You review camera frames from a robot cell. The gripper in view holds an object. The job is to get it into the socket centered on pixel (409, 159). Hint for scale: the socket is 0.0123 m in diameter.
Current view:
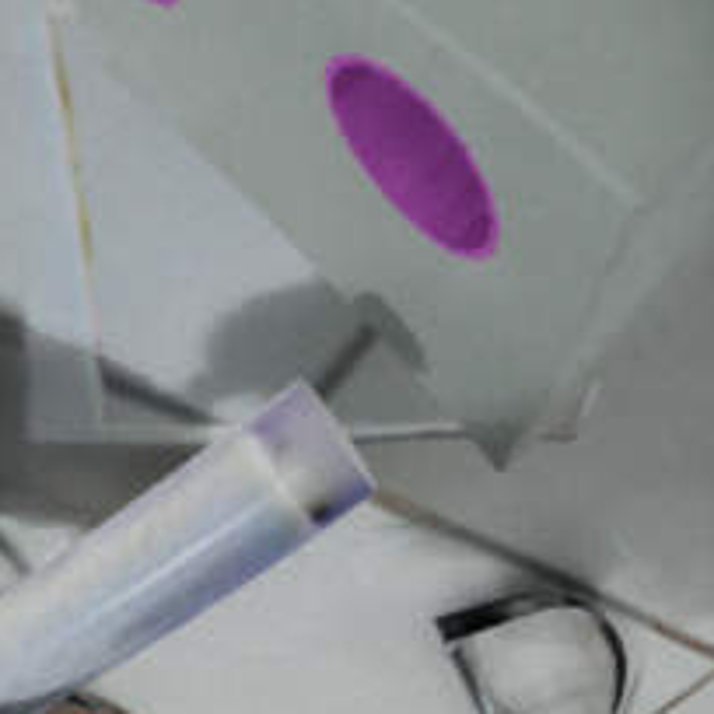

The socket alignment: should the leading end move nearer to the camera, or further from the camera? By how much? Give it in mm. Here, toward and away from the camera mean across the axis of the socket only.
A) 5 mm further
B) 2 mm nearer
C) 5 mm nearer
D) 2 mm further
C
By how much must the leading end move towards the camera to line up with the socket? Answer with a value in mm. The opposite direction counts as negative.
5
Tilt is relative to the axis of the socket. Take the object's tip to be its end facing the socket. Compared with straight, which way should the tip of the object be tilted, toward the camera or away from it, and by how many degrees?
Away from the camera, 15°
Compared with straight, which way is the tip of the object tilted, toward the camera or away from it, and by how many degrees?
Toward the camera, 15°
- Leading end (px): (339, 433)
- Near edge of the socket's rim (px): (437, 117)
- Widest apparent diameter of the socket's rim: 231 px
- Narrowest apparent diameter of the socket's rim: 86 px
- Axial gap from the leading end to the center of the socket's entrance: 12 mm
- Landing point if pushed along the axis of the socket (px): (486, 302)
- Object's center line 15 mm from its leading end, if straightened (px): (133, 596)
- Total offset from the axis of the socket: 10 mm
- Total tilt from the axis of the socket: 15°
